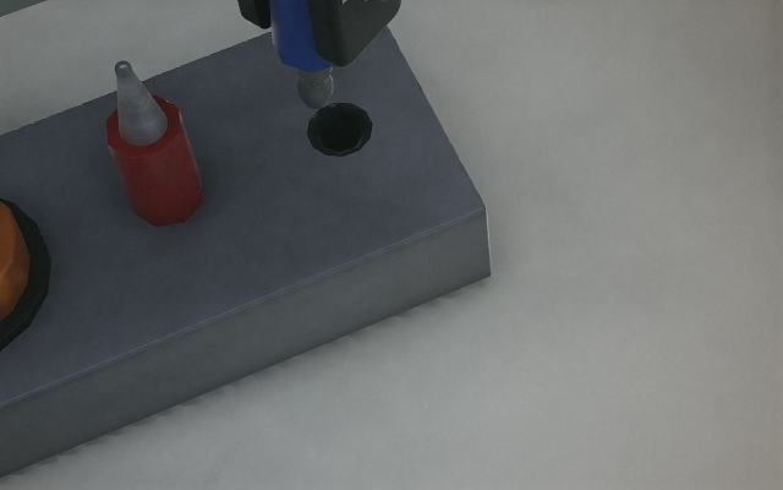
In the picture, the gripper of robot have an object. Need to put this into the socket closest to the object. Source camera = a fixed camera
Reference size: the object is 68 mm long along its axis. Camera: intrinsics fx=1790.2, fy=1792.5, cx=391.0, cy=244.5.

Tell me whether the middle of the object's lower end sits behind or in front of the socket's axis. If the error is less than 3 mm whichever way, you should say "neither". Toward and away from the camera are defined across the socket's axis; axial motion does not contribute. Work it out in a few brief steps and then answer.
Leading end at [315, 101], socket at [339, 129]
Gap along the axis ≈ 18.0 mm
Pushed straight in, it lands at [325, 147]
Its miss has a component of 15.2 px toward the viewer
Scale that way ≈ 3.54 px/mm
Offset = 15.2 / 3.54 = 4.3 mm
=> In front
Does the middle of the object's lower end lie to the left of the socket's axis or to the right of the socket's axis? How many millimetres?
4.1 mm left
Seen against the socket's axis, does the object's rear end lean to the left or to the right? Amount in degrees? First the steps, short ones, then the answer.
Leading end at [315, 101]
10 mm back along its center line: [314, 70]
If it were straight, that would be at [310, 74]
The difference has a component of 4.9 px to the right
At about 4.61 px/mm, that's 4.9 / 4.61 = 1.1 mm
Its rear end leans asin(1.1 / 10) = 6° that way, so its leading end points to the left
=> 6 deg right
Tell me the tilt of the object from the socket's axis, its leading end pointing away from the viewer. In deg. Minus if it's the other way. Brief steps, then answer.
Leading end at [315, 101]
10 mm back along its center line: [314, 70]
If it were straight, that would be at [310, 74]
The difference has a component of 3.5 px away from the viewer
At about 3.67 px/mm, that's 3.5 / 3.67 = 1.0 mm
Its rear end leans asin(1.0 / 10) = 6° that way, so its leading end points toward the viewer
=> -6
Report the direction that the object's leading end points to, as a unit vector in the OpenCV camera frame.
[0.00, 0.62, 0.79]
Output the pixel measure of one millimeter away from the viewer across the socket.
3.5
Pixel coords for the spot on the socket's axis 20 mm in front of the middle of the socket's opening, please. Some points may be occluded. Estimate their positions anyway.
[329, 77]
